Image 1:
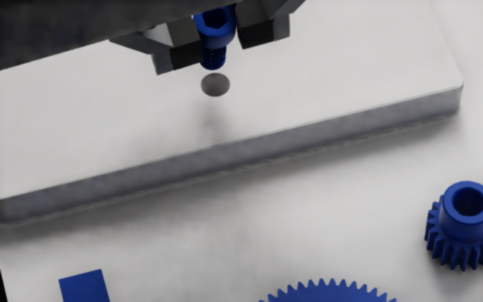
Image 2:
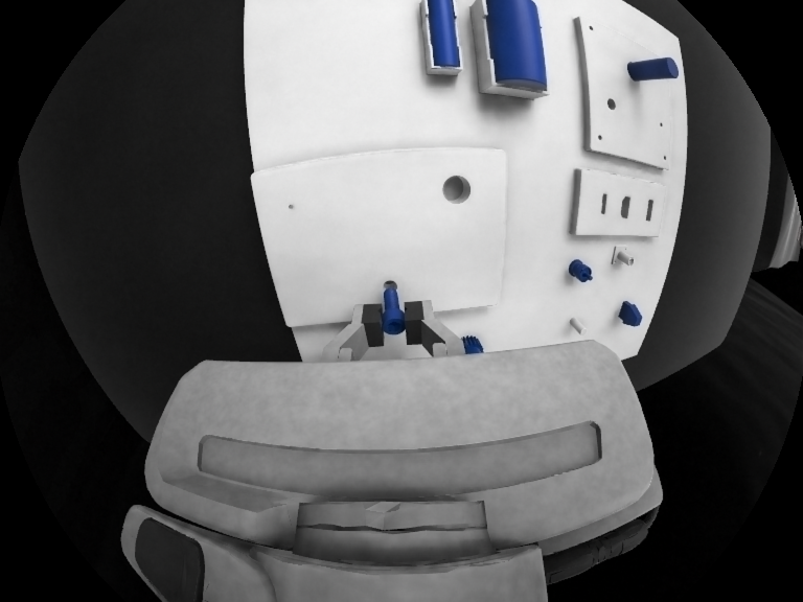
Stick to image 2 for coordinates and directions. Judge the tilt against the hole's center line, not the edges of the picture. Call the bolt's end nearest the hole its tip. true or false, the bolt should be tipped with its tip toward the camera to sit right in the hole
false

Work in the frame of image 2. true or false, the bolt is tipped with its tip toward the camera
true

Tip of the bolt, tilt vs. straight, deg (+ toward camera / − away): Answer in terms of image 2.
12°

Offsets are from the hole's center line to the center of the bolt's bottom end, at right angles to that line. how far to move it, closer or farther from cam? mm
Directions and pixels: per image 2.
farther, 1.6 mm

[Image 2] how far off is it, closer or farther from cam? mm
closer, 1.6 mm

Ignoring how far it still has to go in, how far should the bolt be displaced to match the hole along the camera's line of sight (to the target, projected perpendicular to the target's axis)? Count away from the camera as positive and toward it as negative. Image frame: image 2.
+1.6 mm
